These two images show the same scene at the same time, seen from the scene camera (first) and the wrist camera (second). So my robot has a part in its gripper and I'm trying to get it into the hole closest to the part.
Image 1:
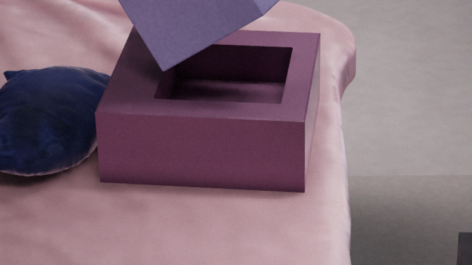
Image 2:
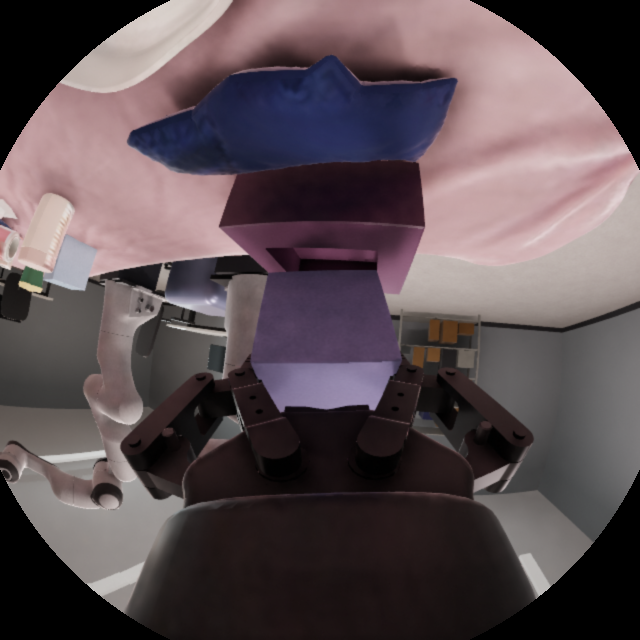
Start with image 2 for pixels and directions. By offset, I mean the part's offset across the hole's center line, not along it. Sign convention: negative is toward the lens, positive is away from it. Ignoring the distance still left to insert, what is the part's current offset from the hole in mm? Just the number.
5
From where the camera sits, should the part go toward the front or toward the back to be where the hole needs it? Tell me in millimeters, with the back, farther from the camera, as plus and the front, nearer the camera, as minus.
-5 mm
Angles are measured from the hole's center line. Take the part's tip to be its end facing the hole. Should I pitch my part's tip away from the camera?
No.
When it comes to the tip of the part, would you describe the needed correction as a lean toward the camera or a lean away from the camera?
Toward
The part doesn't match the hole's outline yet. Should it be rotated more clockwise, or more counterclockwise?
It should be rotated more counterclockwise.
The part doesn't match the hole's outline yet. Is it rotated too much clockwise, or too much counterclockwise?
It's rotated too much clockwise.
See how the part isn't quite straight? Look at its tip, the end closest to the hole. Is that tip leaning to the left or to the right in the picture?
Left
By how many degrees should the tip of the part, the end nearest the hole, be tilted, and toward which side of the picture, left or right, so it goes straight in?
6° to the right
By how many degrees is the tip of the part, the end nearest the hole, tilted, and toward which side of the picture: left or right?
6° to the left
